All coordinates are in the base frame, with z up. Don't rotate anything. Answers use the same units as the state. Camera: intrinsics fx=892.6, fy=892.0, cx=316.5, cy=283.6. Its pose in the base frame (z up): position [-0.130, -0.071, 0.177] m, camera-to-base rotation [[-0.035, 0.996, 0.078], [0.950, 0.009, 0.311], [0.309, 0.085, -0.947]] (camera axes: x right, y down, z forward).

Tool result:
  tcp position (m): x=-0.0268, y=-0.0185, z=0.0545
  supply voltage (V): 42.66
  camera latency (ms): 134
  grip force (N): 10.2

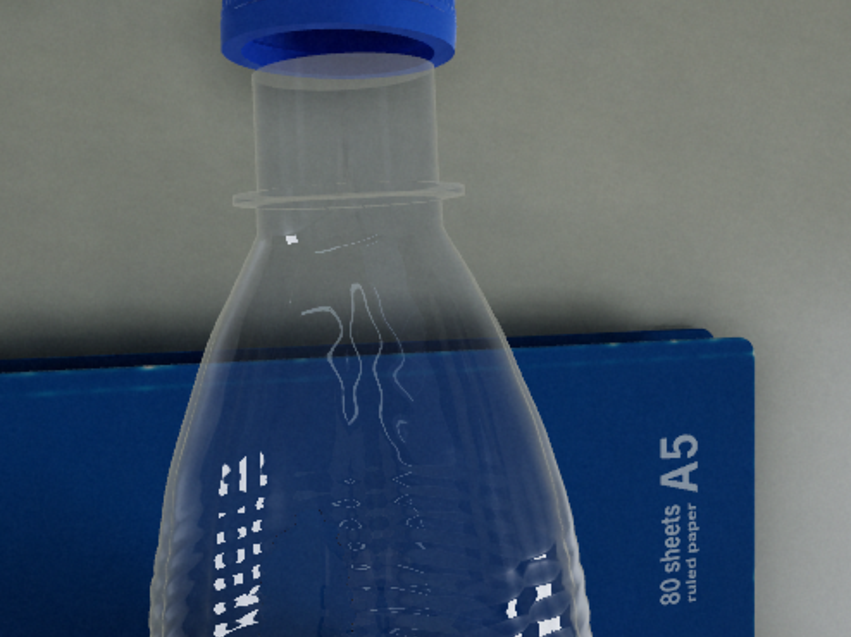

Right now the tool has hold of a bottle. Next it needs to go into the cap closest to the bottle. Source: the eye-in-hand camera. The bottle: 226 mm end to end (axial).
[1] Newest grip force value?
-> 10.2 N
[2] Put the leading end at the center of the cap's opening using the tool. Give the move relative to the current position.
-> x=-0.0021, y=-0.0015, z=0.0020
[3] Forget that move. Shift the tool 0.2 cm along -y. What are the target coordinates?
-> x=-0.0268, y=-0.0205, z=0.0545
